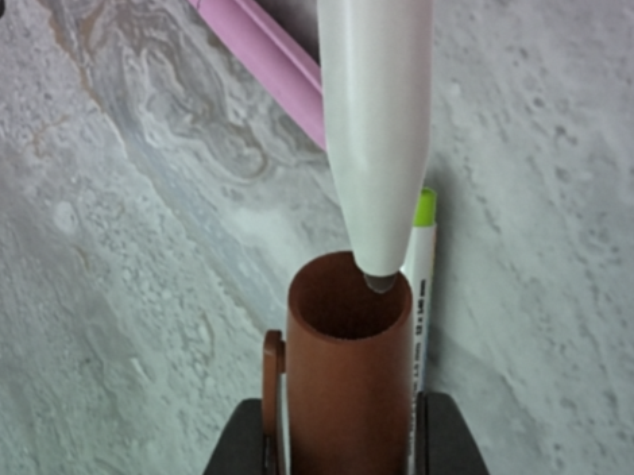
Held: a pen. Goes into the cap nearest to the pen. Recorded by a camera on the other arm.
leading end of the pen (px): [380, 290]
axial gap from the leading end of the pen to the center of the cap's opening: 5 mm
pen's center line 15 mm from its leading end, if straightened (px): [385, 141]
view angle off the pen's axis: 57 deg
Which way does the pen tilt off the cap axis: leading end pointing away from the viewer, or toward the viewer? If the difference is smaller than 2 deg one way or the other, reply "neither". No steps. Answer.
toward
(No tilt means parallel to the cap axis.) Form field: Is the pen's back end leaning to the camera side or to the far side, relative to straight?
The back end leans 14° to the far side.
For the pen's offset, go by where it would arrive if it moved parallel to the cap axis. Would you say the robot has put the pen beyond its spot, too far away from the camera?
No
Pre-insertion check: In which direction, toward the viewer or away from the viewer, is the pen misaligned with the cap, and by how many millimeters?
Toward the viewer, 4 mm
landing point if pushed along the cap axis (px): [379, 331]
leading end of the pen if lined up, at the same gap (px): [350, 253]
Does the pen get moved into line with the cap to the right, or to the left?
left
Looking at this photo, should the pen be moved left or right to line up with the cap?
It should be moved left.
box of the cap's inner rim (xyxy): [295, 254, 405, 338]
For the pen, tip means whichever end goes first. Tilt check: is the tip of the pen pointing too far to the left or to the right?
right
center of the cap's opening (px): [350, 294]
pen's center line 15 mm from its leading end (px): [377, 115]
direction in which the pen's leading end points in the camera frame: [0.05, 0.94, 0.34]
